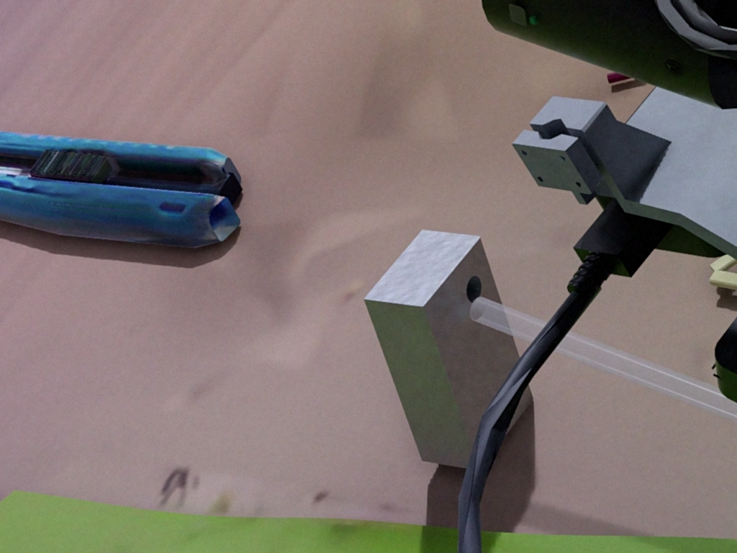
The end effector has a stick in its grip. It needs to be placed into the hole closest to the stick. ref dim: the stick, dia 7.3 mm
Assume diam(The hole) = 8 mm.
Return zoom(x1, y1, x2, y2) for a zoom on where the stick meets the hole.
zoom(430, 250, 540, 360)
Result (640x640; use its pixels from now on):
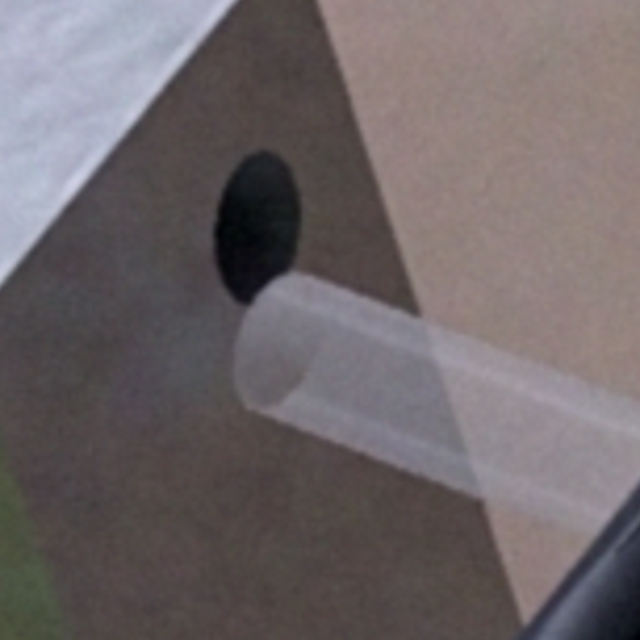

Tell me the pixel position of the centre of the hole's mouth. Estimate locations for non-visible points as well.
(257, 228)

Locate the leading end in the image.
(278, 341)

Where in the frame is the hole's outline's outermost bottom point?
(247, 307)

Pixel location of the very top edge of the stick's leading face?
(298, 272)

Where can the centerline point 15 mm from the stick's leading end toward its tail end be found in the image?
(509, 431)

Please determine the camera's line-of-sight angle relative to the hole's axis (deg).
57 degrees

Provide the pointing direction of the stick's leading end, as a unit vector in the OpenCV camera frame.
[-0.75, -0.29, 0.59]

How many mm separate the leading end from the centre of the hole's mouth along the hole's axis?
3 mm

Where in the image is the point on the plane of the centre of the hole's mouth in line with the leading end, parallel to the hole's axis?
(222, 334)

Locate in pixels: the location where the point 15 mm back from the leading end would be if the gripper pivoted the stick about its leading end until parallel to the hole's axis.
(525, 373)

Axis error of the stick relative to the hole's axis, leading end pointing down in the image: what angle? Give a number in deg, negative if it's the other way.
-11

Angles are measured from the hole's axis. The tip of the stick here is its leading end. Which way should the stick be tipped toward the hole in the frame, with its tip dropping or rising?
dropping

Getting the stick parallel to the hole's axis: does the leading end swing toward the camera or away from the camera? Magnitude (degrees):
Toward, 2 degrees

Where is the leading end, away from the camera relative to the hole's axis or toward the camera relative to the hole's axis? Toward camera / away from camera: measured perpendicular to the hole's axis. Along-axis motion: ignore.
Toward

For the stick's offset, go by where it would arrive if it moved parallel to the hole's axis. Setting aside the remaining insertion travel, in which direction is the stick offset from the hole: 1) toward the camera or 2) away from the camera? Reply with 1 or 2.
1
